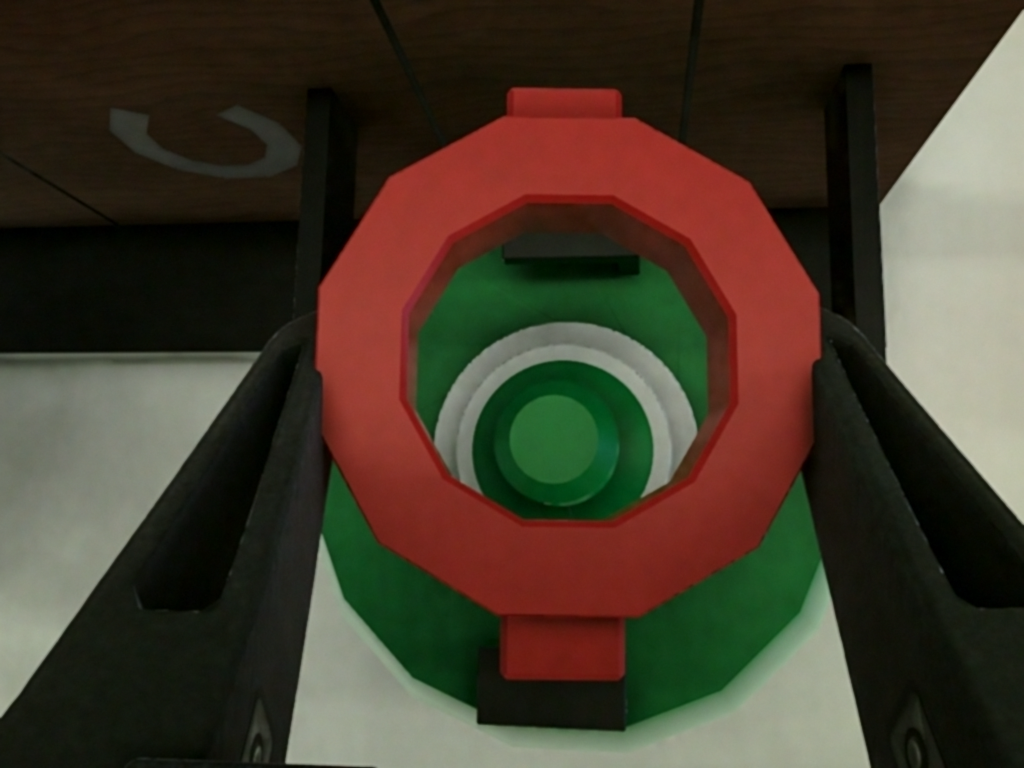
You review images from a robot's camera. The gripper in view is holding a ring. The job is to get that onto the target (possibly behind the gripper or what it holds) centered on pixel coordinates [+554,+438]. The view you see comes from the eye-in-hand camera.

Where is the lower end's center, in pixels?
(562, 374)

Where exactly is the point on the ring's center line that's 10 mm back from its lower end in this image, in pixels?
(566, 362)

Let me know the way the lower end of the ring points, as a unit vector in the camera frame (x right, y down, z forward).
[-0.01, 0.14, 0.99]

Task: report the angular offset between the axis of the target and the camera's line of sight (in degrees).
8 degrees

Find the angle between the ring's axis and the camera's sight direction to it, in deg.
10 degrees

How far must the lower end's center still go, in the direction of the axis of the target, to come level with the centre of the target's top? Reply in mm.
Can't tell exactly when looking along the axis: about 8 to 23 mm. A look from the side would help.

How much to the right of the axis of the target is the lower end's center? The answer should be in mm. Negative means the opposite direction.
2.8

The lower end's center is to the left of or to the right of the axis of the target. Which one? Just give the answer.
Right

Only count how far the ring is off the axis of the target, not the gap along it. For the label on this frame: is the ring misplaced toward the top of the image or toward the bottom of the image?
Top

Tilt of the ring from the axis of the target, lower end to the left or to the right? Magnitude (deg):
Left, 8 degrees

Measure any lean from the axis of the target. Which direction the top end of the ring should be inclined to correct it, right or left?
It should be inclined to the left.
